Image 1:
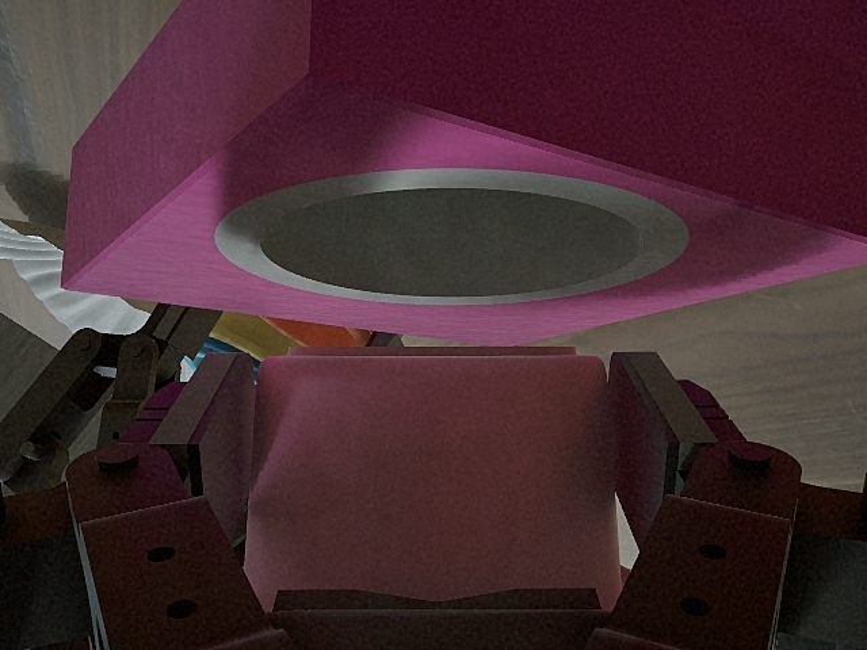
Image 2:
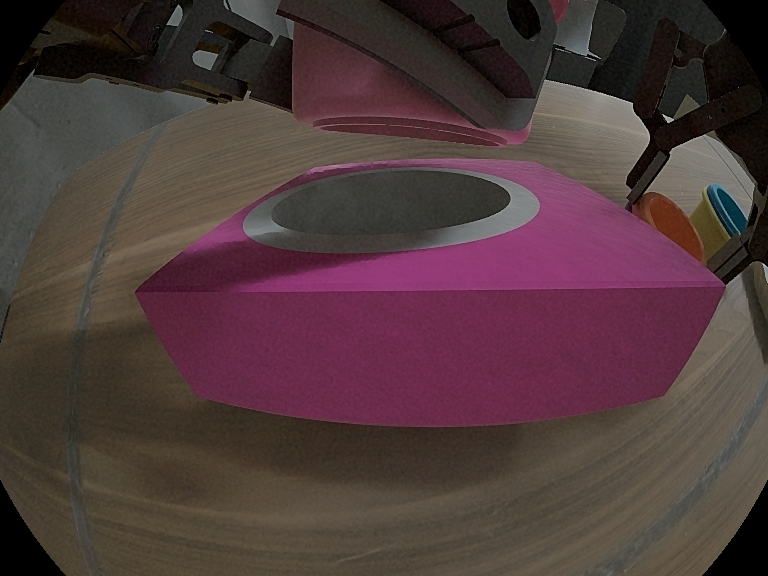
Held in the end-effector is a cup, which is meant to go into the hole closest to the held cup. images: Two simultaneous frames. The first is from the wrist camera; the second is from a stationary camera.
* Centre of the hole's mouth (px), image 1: (451,253)
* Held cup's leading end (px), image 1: (432,346)
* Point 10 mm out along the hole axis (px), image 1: (450,311)
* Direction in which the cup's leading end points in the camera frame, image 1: [0.00, -1.00, 0.03]
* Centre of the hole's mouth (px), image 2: (389,190)
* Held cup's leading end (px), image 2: (409,133)
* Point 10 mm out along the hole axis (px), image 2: (386,153)
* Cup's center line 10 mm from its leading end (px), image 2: (413,96)
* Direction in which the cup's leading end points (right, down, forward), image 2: [-0.07, 0.89, 0.45]
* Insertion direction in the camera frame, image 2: [0.08, 0.84, 0.53]
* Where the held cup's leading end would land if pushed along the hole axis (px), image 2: (413,189)
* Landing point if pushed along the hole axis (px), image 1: (432,262)
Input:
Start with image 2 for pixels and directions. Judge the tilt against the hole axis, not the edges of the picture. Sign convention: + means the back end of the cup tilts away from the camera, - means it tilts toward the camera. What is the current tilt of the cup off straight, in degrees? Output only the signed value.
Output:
+5.5
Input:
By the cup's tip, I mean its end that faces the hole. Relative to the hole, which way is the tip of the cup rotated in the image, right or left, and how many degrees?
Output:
Left, 8.7 degrees
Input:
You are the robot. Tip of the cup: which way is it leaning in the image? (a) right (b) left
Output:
b
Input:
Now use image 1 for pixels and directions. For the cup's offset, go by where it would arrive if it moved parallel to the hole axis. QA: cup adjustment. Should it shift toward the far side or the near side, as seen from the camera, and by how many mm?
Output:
Near side, 5.4 mm
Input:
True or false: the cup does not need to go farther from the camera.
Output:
True
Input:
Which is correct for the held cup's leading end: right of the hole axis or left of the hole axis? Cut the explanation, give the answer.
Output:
Left
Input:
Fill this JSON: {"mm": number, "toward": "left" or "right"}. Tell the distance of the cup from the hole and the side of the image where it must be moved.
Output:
{"mm": 3.1, "toward": "right"}
